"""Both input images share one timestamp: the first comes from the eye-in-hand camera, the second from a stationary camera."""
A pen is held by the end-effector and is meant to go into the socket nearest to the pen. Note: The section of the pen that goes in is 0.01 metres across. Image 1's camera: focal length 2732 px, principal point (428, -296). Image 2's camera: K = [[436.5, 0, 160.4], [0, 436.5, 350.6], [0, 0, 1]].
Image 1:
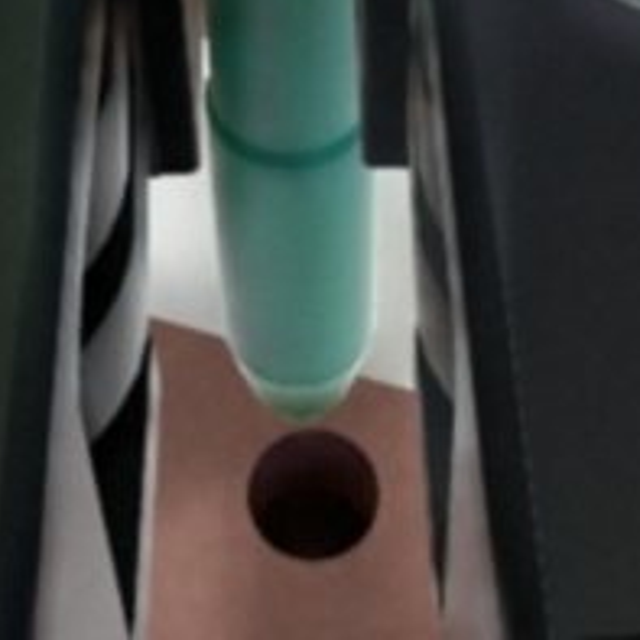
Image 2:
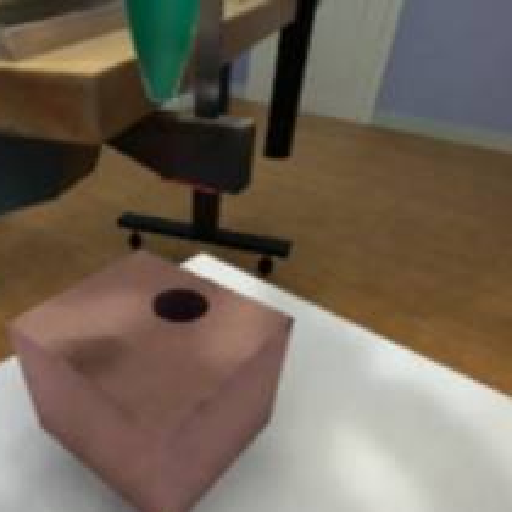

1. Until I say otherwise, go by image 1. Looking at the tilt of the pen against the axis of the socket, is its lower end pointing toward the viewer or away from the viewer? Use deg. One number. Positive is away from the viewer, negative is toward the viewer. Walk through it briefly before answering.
Lower end at (302, 405)
30 mm back along its center line: (294, 194)
If it were straight, that would be at (309, 247)
The difference has a component of 53.2 px away from the viewer
At about 15.79 px/mm, that's 53.2 / 15.79 = 3.4 mm
Its top leans asin(3.4 / 30) = 7° that way, so its lower end points toward the viewer
So: -7
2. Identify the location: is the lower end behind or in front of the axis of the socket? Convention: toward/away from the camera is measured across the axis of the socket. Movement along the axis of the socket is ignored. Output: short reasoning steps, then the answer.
Image 1: lower end at (302, 405), socket at (313, 494)
Image 2: lower end at (162, 101), socket at (180, 304)
Let g be the gap along the axis, d the offset away from image 1's camera, and s the offset to the right in image 1
s ≈ -1.2 mm
In image 1 it looks 5.8 mm out along the axis: 0.28 g + 0.96 d + 0.01 s = 5.8
In image 2 it looks 26.3 mm out along the axis: 0.81 g + 0.53 d - 0.26 s = 26.3
Solving: g = 34.8 mm, d = -4.1 mm
So: in front
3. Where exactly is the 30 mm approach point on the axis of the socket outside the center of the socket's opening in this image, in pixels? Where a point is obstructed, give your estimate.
(321, 373)
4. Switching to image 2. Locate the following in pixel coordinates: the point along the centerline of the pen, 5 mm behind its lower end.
(162, 55)
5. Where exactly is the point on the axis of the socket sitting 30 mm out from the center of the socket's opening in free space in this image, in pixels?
(182, 133)
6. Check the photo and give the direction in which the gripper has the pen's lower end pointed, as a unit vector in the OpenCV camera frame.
[0.00, 0.81, 0.58]
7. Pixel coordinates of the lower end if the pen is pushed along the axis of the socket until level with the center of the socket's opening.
(165, 314)
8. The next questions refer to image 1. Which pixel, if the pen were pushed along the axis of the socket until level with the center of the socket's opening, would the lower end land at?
(295, 541)
